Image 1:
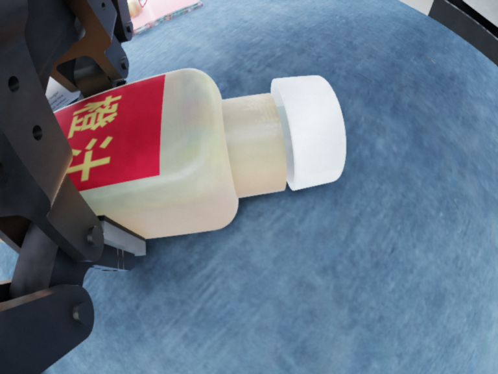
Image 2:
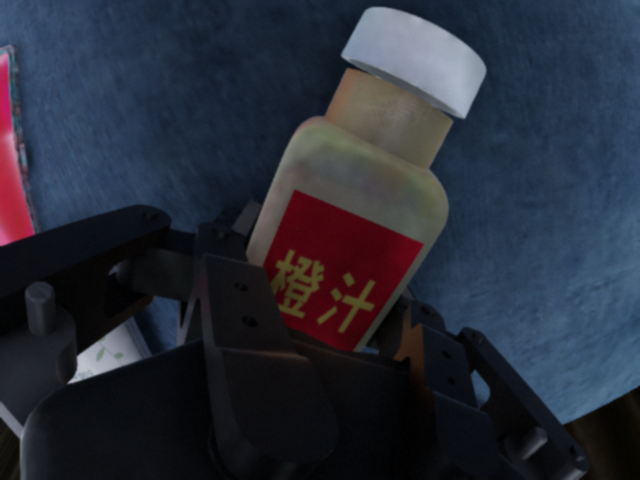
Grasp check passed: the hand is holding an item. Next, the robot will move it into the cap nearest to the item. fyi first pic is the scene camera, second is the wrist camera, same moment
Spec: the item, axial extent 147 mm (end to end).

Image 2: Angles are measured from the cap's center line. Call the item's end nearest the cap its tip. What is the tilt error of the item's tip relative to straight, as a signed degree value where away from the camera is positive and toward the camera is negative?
+3°

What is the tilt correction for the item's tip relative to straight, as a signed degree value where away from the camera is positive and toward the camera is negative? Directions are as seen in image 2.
-3°

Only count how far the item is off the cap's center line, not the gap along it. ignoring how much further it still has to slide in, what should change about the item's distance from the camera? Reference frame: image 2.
make it closer

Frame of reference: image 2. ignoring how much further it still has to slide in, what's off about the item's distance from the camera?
it's too far
